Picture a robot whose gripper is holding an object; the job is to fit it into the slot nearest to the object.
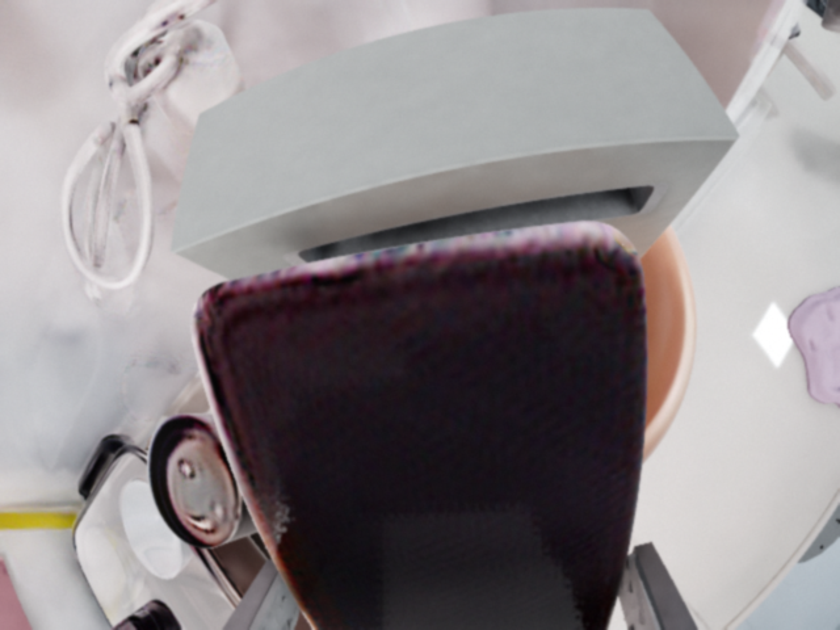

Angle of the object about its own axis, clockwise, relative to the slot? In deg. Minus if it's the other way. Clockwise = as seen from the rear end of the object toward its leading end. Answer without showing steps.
3

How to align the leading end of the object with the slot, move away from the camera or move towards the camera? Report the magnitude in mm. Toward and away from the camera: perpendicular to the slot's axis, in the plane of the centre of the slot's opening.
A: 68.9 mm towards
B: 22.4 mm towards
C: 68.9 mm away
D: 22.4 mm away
D

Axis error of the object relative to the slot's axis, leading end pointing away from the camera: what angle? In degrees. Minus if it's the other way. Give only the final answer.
-23

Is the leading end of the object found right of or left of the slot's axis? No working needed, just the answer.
left

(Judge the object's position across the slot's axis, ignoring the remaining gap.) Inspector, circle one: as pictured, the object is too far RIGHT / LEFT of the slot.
Left

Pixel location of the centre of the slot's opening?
x=478, y=226

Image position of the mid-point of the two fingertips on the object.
x=452, y=593

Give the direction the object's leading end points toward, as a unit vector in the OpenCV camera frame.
[-0.16, -0.98, -0.15]

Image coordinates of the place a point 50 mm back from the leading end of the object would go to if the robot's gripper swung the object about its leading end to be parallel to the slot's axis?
x=426, y=580

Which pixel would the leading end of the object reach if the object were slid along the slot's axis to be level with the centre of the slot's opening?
x=379, y=182
